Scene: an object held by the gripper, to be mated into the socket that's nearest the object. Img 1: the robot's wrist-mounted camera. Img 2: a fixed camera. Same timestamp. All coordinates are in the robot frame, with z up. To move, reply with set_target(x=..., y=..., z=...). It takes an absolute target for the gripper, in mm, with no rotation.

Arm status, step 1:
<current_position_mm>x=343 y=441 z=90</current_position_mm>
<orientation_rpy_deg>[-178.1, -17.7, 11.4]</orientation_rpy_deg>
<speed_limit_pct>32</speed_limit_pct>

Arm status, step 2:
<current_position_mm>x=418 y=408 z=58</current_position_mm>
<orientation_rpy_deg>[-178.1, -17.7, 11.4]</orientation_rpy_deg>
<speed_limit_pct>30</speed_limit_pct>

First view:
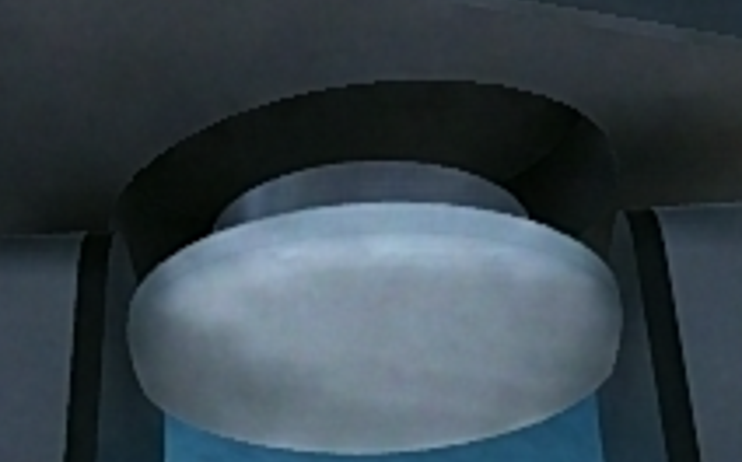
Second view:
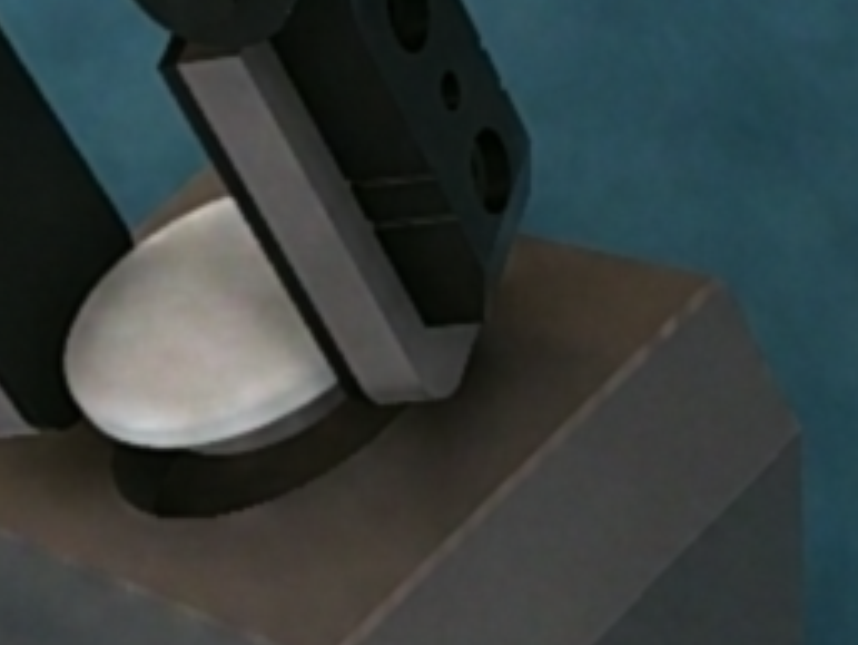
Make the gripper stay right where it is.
set_target(x=418, y=408, z=58)

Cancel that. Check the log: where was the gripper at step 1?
x=343 y=441 z=90

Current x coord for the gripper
418 mm

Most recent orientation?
[-178.1, -17.7, 11.4]
